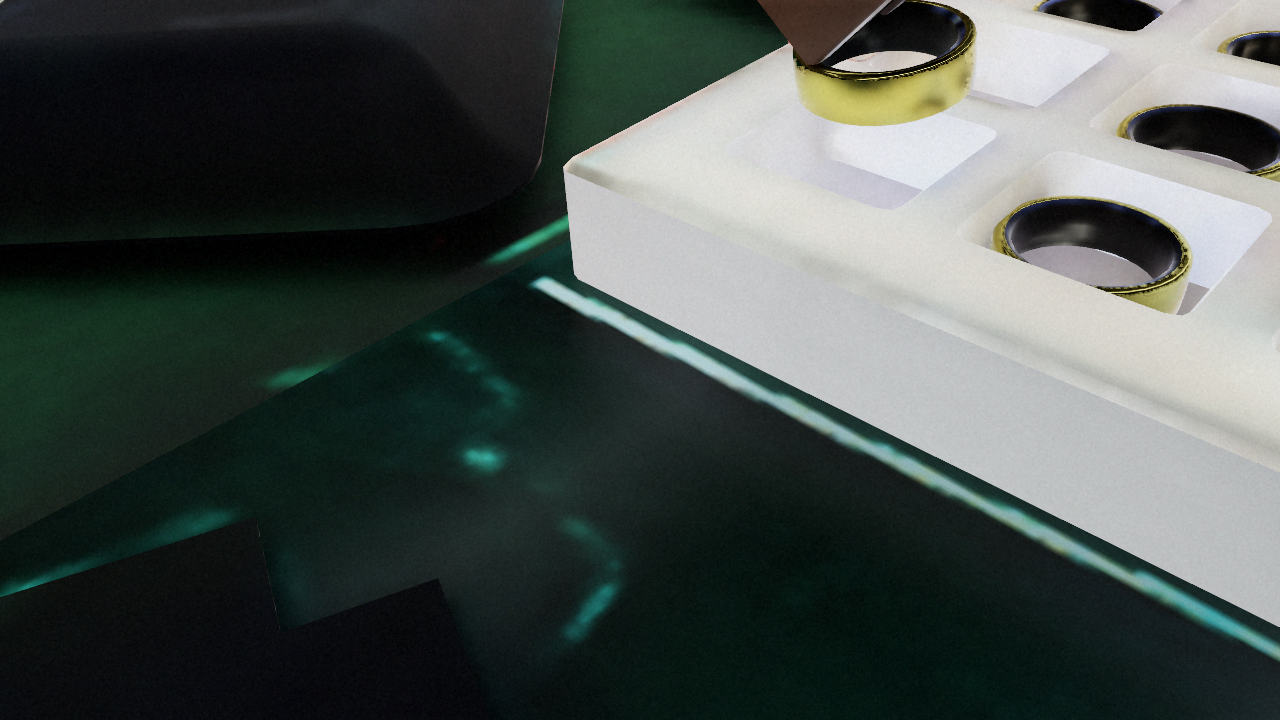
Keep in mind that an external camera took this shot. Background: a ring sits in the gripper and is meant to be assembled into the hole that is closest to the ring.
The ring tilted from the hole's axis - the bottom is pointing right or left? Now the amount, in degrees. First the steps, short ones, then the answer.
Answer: Bottom at (884, 85)
10 mm back along its center line: (882, 13)
If it were straight, that would be at (891, 12)
The difference has a component of 9.2 px left
At about 7.98 px/mm, that's 9.2 / 7.98 = 1.2 mm
Its tail end leans asin(1.2 / 10) = 7° that way, so its bottom points right
Answer: right, 7 deg

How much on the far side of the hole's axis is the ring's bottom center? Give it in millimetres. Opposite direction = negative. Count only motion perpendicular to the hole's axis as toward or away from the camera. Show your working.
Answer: Bottom at (884, 85), hole at (860, 140)
Gap along the axis ≈ 7.3 mm
Pushed straight in, it lands at (879, 135)
Its miss has a component of 6.0 px to the far side
Scale that way ≈ 3.32 px/mm
Offset = 6.0 / 3.32 = 1.8 mm
Answer: 1.8

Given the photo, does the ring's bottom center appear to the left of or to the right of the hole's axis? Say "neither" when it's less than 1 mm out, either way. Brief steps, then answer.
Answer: Bottom at (884, 85), hole at (860, 140)
Gap along the axis ≈ 7.3 mm
Pushed straight in, it lands at (879, 135)
Its miss has a component of 19.0 px right
Scale that way ≈ 7.41 px/mm
Offset = 19.0 / 7.41 = 2.6 mm
Answer: right

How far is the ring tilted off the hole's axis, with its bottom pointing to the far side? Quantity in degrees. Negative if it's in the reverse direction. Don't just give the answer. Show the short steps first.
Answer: If it were straight, the ring would be seen about 66° from end-on
It's seen about 63° from end-on
Its tail end leans 66 - 63 = 3° to the near side, so its bottom points to the far side
Answer: 3
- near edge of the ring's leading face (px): (881, 129)
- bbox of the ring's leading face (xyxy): [796, 46, 975, 129]
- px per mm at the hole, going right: 7.4
